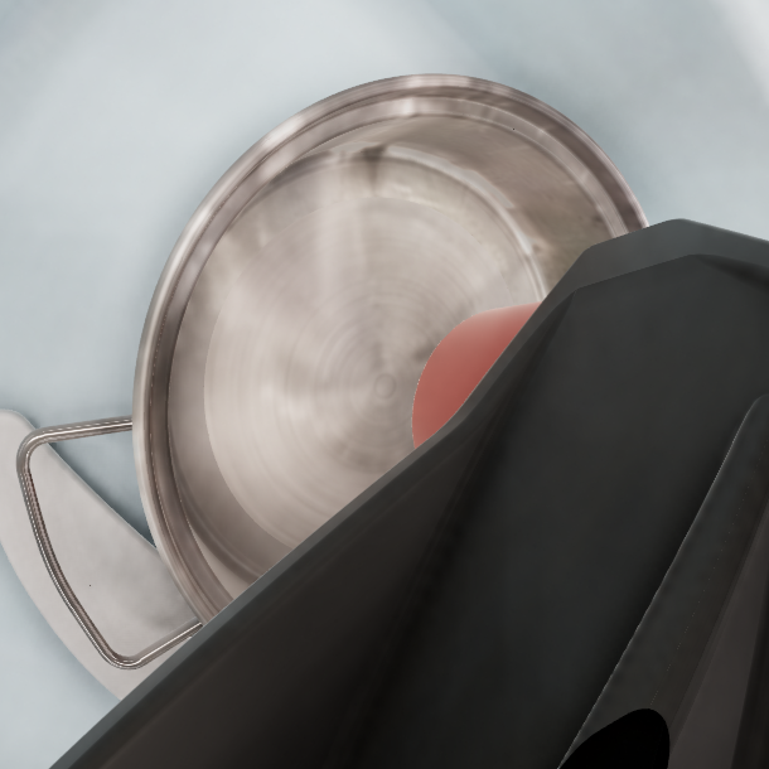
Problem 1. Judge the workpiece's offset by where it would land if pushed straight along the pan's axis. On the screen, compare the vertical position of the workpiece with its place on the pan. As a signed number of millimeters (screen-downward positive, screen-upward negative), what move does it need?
+1.3 mm
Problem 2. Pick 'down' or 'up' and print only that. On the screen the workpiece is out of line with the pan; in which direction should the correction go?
down
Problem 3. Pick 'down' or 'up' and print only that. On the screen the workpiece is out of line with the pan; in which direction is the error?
up
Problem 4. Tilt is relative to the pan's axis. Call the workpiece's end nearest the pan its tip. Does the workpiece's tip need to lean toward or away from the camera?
It needs to lean toward the camera.
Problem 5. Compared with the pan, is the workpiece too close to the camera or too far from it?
Too far
